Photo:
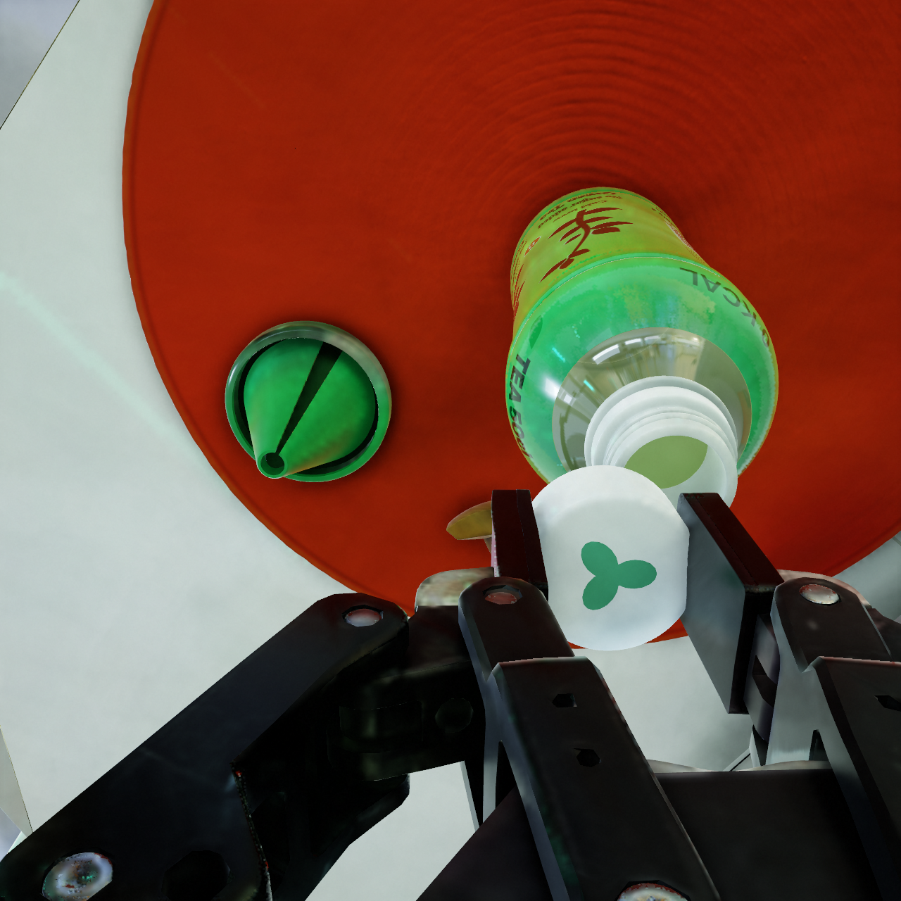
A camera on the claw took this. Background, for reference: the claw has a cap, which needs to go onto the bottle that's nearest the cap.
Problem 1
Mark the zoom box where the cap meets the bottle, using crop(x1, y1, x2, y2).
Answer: crop(350, 270, 890, 810)
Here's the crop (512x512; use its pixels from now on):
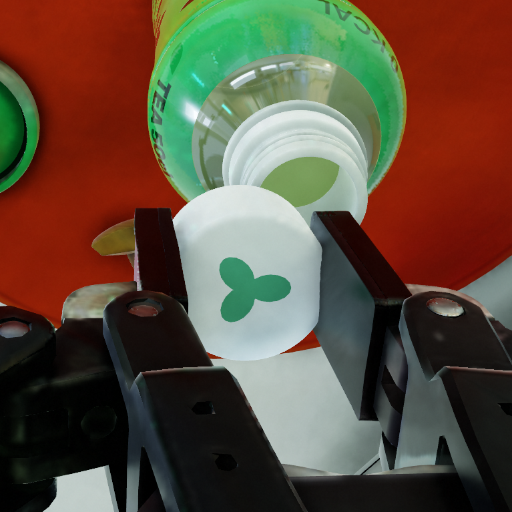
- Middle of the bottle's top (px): [306, 203]
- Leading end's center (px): [235, 256]
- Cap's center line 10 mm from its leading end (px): [243, 275]
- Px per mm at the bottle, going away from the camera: 4.3
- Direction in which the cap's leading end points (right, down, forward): [-0.01, -0.27, 0.96]
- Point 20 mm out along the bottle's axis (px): [322, 248]
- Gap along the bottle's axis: 13 mm
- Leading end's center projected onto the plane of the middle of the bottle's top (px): [230, 226]
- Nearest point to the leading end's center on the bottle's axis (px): [317, 232]

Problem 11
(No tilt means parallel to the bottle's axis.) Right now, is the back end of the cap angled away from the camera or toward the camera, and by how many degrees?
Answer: Toward the camera, 5 degrees

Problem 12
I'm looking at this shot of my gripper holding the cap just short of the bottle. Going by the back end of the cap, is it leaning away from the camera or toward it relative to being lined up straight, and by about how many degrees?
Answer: Toward the camera, 5°

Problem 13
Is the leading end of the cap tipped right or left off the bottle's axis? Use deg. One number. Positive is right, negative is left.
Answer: -6

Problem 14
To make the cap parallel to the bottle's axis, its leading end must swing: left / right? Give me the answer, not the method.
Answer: Right

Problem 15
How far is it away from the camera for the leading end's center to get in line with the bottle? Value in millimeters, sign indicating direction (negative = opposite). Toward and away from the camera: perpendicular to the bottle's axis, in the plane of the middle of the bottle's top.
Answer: -1

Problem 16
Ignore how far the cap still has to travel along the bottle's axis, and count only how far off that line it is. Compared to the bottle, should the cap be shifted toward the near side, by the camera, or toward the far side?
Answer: Toward the near side, 1 mm.
